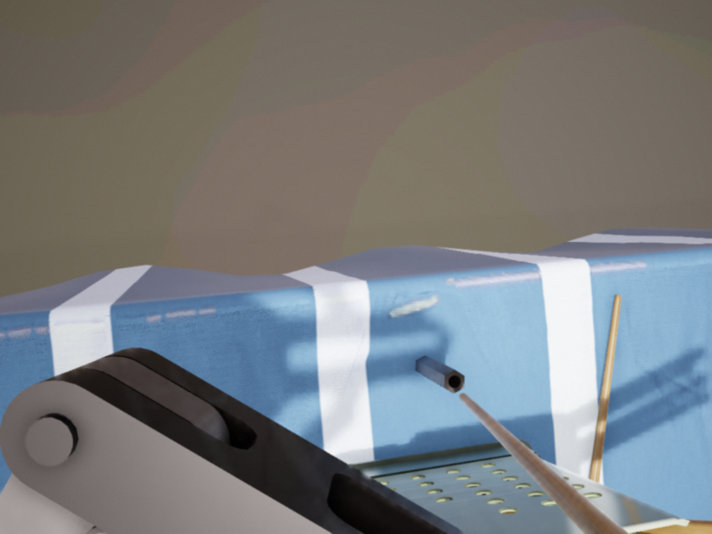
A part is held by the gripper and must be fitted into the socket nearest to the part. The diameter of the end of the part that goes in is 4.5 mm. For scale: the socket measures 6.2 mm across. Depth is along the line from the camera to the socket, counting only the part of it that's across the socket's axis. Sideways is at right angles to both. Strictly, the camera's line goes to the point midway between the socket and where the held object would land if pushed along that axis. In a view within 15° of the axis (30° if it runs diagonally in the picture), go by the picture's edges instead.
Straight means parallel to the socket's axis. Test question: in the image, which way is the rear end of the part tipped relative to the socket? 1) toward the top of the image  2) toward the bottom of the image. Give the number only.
2
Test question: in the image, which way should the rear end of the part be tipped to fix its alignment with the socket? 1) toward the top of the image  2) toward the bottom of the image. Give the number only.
1
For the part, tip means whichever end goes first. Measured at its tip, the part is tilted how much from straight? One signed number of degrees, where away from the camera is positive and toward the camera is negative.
+5°
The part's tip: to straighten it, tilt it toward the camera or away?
Toward, by 5°.
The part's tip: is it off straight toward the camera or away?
Away, by 5°.
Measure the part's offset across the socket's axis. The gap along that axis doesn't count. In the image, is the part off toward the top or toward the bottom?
Bottom
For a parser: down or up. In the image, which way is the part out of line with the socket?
down
